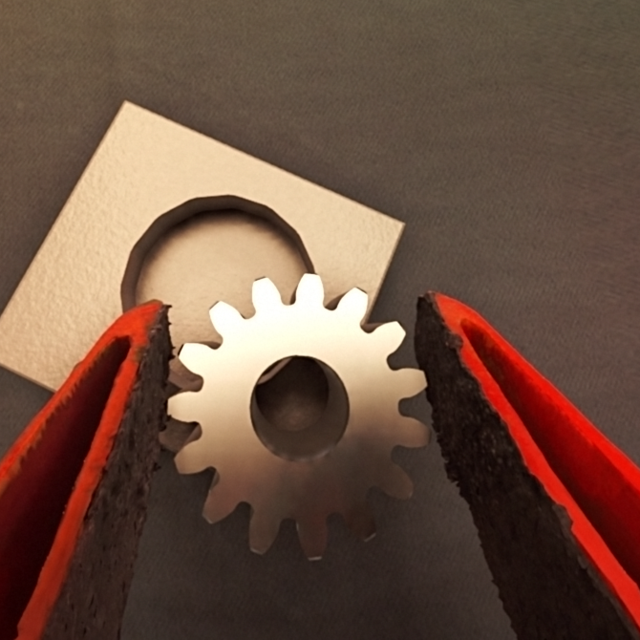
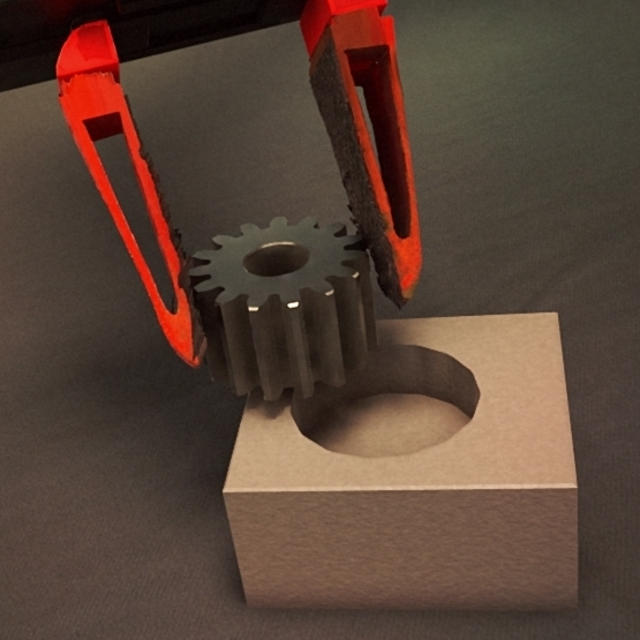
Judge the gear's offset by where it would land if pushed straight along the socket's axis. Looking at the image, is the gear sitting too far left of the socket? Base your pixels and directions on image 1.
No

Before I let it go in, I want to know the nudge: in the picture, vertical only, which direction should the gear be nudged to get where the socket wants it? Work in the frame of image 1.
Up

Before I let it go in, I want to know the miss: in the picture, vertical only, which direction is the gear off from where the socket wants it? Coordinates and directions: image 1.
Down
